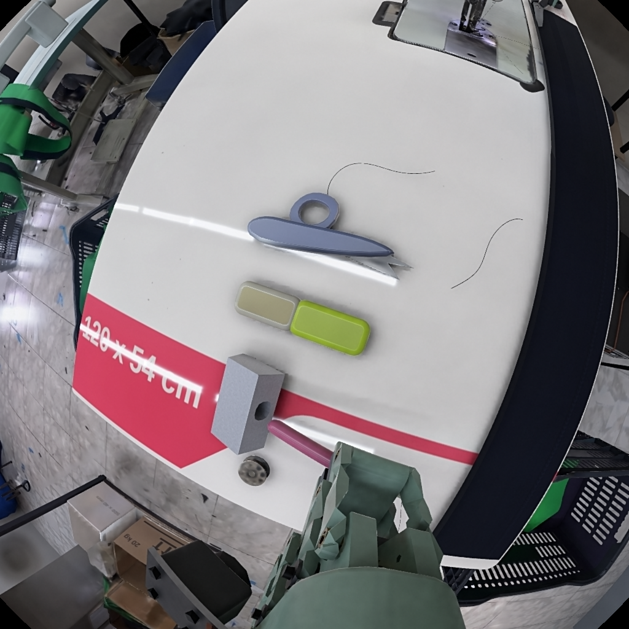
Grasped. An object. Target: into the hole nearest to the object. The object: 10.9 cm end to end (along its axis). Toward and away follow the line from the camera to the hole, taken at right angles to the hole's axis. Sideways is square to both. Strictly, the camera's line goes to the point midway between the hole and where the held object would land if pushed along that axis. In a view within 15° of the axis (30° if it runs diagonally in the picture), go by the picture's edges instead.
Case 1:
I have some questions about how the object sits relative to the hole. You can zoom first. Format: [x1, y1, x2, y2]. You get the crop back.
[220, 360, 320, 460]
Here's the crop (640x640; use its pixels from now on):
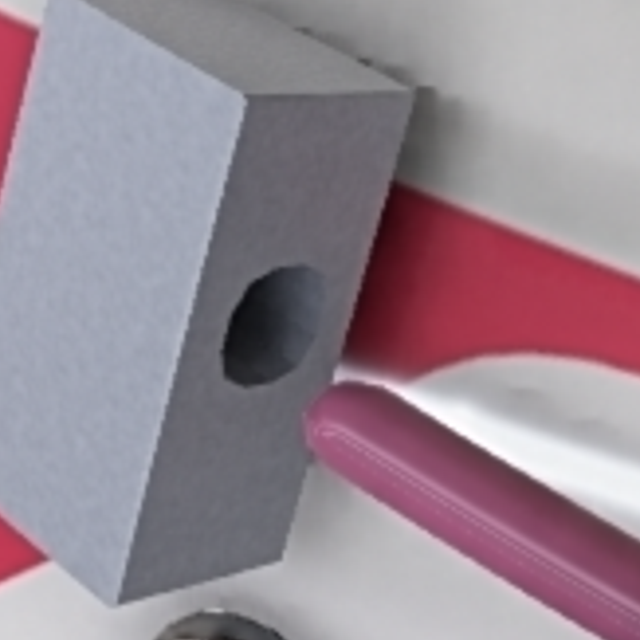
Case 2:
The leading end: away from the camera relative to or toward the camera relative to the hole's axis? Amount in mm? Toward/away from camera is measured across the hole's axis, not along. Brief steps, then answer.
Leading end at (318, 401), hole at (274, 326)
Gap along the axis ≈ 13.4 mm
Pushed straight in, it lands at (233, 344)
Its miss has a component of 24.4 px toward the camera
Scale that way ≈ 5.35 px/mm
Offset = 24.4 / 5.35 = 4.6 mm
Final answer: Toward, 4.6 mm
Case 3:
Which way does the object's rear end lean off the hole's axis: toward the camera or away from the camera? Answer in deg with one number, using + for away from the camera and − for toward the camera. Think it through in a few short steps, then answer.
Leading end at (318, 401)
30 mm back along its center line: (550, 546)
If it were straight, that would be at (536, 539)
The difference has a component of 18.7 px away from the camera
At about 4.39 px/mm, that's 18.7 / 4.39 = 4.3 mm
Its rear end leans asin(4.3 / 30) = 8° that way, so its leading end points toward the camera
Final answer: 8
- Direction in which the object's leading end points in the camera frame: [-0.82, -0.33, 0.46]
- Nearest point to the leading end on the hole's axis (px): (359, 381)
